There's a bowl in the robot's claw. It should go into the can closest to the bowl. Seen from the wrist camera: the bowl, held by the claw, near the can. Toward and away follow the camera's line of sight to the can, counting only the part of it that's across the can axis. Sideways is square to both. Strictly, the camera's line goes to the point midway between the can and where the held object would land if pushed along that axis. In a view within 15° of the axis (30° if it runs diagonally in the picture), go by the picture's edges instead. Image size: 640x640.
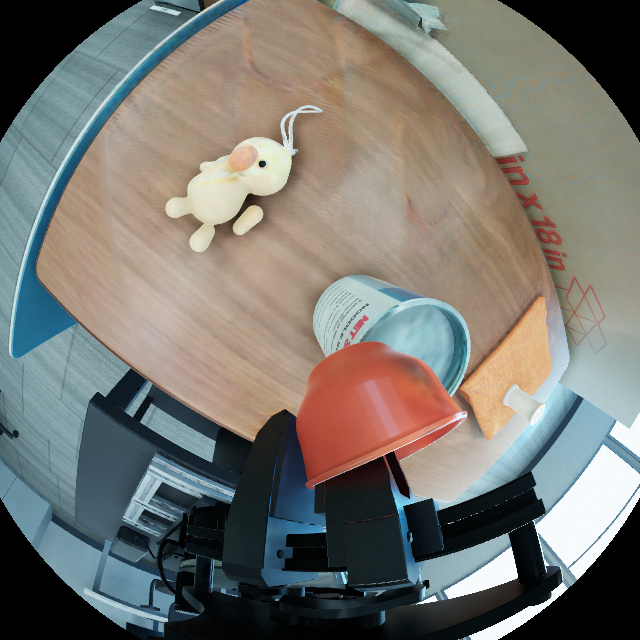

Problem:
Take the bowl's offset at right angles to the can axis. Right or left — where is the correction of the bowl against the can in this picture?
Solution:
Right
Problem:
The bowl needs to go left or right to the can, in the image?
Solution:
Right
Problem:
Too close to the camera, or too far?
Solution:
Too close.
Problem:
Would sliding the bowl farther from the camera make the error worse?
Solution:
No
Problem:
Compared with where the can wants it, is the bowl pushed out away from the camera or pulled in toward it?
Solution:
Pulled in
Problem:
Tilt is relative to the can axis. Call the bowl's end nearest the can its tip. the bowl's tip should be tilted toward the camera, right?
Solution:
no
